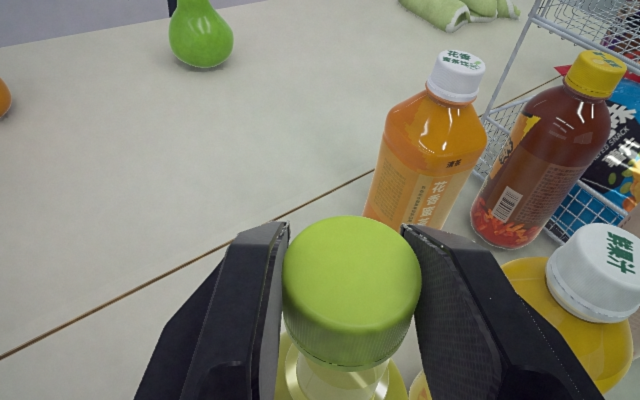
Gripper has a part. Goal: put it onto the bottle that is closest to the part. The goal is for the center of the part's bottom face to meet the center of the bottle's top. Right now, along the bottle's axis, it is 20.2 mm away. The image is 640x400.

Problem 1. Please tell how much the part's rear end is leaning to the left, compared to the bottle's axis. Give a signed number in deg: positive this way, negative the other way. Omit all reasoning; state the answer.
+4
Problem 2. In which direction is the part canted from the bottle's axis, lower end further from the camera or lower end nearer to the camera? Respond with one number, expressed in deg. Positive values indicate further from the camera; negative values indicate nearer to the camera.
+3
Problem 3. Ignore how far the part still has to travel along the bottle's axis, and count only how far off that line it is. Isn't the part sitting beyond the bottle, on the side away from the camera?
No
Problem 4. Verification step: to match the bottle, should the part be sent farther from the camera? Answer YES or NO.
YES
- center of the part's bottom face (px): (345, 309)
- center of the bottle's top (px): (346, 344)
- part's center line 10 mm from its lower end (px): (348, 286)
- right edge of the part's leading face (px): (407, 329)
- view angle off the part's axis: 29 degrees
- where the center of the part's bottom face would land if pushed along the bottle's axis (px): (333, 348)
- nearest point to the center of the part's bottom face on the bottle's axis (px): (359, 305)
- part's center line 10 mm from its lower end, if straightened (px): (352, 286)
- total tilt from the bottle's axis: 5 degrees
